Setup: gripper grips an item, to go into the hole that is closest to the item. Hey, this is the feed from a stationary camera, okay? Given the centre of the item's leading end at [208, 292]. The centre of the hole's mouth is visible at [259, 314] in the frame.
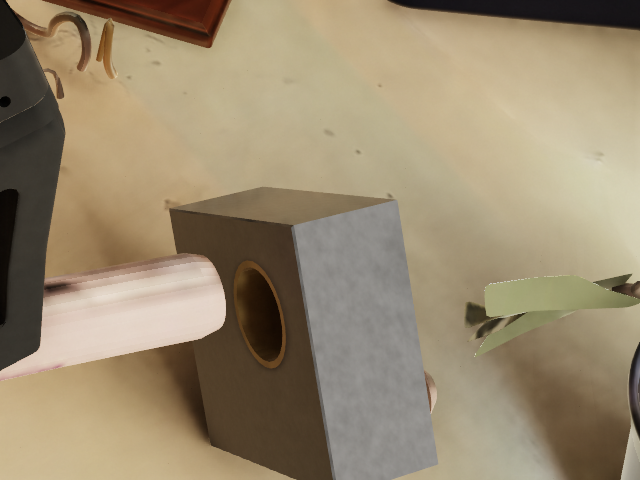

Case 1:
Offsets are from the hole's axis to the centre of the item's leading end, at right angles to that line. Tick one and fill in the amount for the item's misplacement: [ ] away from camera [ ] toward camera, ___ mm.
Toward camera, 9.2 mm
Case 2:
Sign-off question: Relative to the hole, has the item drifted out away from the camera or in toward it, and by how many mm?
In toward the camera, 9.2 mm
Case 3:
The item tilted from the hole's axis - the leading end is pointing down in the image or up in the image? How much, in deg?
Down, 0.6°
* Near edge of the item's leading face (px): [224, 287]
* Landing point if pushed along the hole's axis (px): [263, 277]
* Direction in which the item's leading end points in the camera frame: [0.86, -0.21, 0.46]
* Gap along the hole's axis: 17.0 mm
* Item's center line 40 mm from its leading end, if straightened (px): [70, 327]
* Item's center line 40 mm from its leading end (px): [70, 325]
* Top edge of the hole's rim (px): [246, 267]
